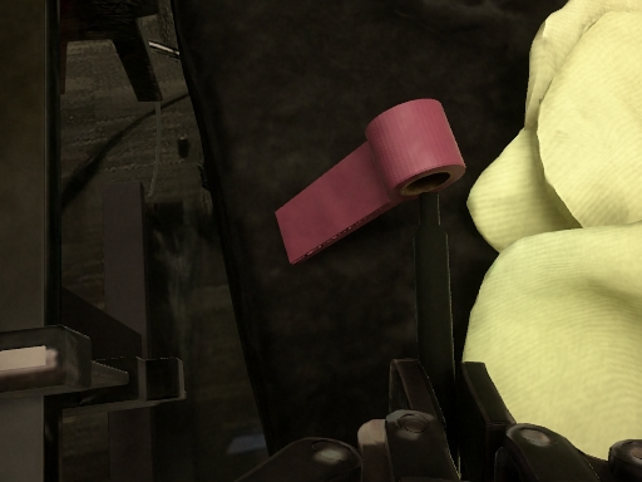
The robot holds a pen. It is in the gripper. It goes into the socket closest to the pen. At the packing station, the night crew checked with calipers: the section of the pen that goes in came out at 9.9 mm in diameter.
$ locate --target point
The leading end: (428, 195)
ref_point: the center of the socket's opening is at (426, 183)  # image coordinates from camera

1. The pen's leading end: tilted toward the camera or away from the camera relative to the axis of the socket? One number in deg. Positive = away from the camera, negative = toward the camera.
9.3
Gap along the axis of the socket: 3 mm
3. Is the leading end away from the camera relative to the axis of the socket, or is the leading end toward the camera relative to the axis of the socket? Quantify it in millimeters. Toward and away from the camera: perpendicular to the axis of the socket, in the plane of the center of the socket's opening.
4 mm away
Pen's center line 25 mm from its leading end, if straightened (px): (456, 271)
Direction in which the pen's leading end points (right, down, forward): [0.02, -0.94, 0.34]
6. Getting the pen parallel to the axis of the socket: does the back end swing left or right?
Right
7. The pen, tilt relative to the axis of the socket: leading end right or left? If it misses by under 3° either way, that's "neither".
Right
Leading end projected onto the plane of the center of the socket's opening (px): (425, 188)
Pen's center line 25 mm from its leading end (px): (431, 273)
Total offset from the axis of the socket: 4 mm
